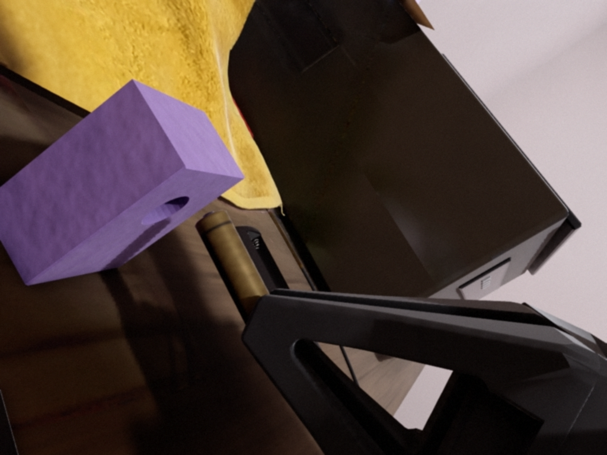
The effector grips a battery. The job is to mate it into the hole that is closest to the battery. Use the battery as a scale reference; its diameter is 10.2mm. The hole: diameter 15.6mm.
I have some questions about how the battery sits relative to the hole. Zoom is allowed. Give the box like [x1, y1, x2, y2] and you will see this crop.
[90, 130, 320, 360]
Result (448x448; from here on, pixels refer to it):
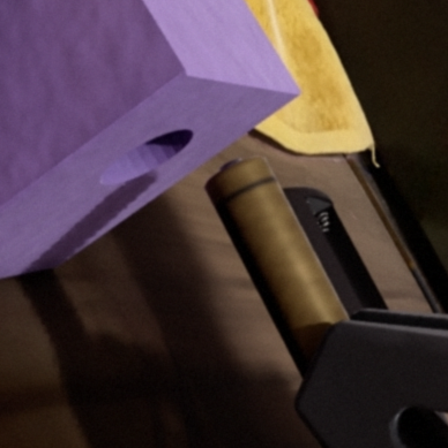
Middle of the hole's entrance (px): [147, 157]
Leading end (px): [230, 164]
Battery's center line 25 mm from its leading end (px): [305, 308]
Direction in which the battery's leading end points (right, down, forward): [-0.47, -0.88, 0.08]
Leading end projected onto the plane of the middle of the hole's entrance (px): [204, 122]
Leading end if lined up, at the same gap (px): [172, 199]
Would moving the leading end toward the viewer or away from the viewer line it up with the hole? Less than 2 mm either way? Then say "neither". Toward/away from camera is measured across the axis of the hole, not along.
neither
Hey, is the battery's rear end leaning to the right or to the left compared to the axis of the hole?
Left
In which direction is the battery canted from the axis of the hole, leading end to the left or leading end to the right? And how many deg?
Right, 4°
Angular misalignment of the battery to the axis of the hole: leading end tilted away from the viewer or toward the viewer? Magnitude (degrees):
Toward, 1°
